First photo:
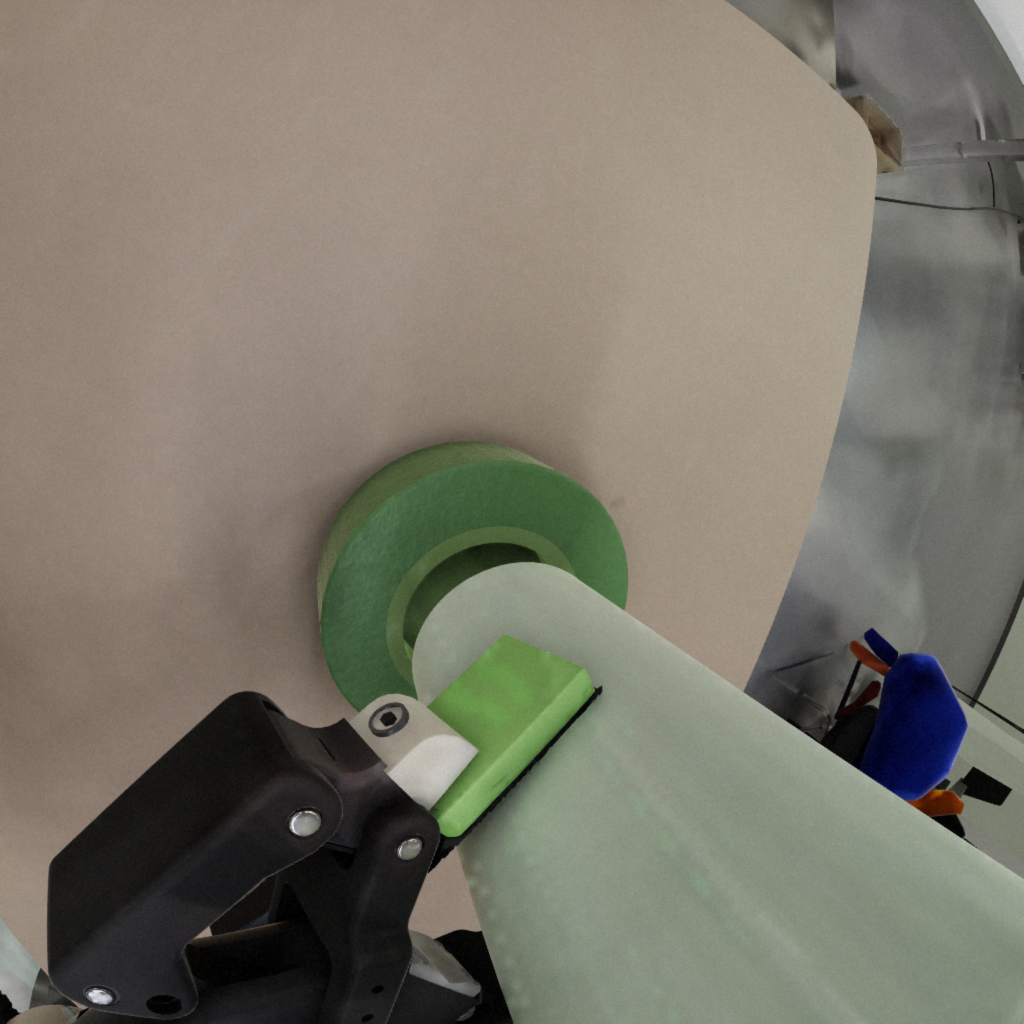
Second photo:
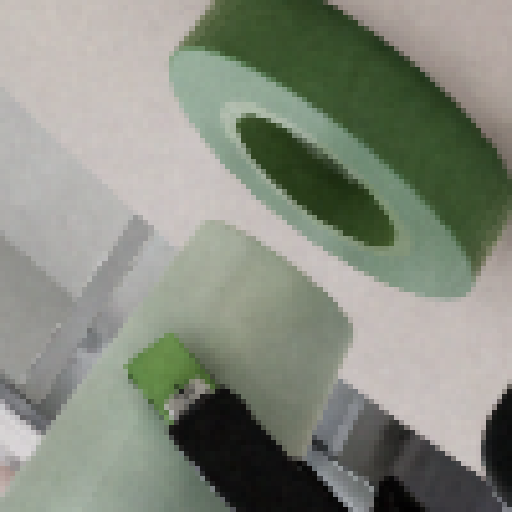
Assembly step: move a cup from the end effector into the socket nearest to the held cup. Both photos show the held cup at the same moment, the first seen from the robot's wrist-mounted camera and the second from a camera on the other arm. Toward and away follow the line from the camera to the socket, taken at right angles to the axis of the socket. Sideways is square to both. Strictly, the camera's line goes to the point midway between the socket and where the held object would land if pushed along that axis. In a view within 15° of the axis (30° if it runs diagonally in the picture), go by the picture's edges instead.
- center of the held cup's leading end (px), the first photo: (508, 651)
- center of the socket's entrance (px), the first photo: (488, 623)
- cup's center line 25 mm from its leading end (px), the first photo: (538, 694)
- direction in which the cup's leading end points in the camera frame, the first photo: [-0.35, -0.30, 0.89]
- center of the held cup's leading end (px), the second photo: (278, 279)
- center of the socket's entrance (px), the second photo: (314, 182)
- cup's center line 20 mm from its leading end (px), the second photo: (254, 320)
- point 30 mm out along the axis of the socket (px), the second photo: (276, 243)
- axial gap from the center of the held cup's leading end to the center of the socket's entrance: 38.2 mm
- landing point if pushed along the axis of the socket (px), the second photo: (325, 202)
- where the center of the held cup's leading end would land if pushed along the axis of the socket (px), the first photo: (474, 599)
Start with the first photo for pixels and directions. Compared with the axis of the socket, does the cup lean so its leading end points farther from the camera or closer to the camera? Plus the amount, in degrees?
1 degree farther
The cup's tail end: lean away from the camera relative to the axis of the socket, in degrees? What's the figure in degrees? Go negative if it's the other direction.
-1
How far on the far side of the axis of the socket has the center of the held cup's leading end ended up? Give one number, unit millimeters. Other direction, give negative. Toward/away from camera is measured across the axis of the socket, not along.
-13.1
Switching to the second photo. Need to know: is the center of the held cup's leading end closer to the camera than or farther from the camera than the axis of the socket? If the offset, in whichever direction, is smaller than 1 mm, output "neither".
farther
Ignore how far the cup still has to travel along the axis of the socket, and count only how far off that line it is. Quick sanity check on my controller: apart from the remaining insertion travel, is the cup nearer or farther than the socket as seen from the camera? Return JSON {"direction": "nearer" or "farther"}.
{"direction": "farther"}
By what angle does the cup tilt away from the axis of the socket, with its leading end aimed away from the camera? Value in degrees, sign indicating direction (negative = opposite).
-1
